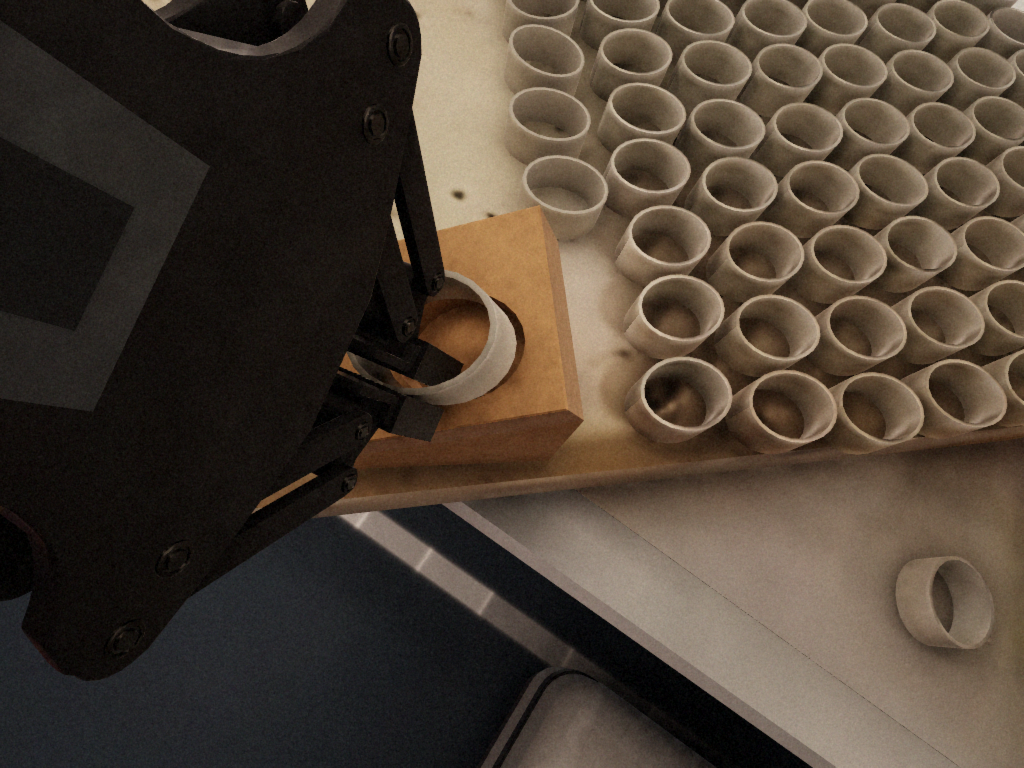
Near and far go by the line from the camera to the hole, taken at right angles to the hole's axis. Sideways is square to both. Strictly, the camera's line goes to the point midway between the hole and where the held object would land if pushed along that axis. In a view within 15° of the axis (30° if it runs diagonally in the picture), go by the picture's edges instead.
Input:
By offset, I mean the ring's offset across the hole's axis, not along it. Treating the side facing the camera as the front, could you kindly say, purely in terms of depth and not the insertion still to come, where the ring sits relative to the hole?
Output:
In front of it
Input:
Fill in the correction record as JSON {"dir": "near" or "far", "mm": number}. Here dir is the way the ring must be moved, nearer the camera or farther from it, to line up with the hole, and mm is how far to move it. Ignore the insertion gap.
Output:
{"dir": "far", "mm": 1.9}
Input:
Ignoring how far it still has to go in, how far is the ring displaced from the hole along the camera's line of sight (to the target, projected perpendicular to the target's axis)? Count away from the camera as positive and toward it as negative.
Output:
-1.9 mm
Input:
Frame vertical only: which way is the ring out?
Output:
Toward the bottom
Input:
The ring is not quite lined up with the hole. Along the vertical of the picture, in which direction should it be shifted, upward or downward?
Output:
Upward
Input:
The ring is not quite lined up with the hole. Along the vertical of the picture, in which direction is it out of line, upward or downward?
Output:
Downward
